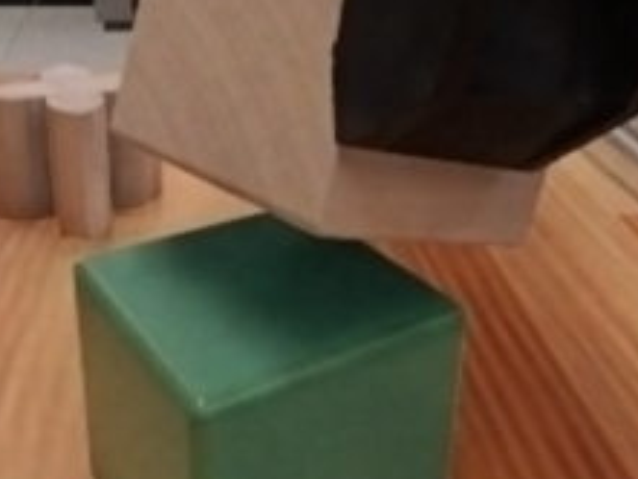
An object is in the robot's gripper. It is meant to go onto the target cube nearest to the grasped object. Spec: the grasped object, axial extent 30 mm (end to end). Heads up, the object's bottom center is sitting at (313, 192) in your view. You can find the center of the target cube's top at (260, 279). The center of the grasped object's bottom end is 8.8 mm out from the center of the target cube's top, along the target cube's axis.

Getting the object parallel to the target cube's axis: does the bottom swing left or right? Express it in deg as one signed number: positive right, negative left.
+13.6
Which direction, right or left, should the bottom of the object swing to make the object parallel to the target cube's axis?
right
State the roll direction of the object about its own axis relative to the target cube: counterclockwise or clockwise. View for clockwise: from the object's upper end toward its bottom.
counterclockwise
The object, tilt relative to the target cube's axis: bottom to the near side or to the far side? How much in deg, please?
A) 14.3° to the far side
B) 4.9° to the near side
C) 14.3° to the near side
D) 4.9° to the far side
C
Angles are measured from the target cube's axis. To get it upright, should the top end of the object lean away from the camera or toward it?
toward
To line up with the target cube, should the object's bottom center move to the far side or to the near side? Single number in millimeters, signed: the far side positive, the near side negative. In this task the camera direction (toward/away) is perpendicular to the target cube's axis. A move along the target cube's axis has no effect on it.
-2
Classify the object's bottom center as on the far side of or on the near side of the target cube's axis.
far side
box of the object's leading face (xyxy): [105, 136, 526, 249]
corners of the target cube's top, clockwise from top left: (67, 255), (304, 197), (475, 306), (192, 411)
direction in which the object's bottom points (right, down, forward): [-0.25, 0.96, 0.12]
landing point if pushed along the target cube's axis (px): (311, 273)
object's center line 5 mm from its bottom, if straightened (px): (315, 143)
